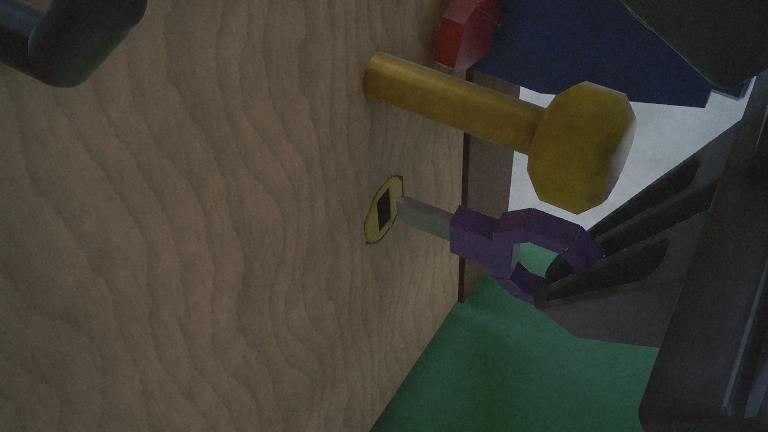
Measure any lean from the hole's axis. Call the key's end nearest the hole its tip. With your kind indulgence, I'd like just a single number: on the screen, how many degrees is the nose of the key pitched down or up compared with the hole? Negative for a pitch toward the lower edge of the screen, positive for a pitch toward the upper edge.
-2.4°
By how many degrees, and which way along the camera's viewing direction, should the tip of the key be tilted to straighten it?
4.7° away from the camera
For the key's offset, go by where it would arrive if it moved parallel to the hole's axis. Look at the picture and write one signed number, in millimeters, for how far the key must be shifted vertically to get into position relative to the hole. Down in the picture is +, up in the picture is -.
+2 mm
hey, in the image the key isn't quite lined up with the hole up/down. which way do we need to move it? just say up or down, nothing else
down
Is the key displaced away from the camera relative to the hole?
No
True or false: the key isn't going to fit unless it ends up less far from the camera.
False
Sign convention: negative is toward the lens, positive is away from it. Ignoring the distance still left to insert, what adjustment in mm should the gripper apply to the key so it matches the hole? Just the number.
8
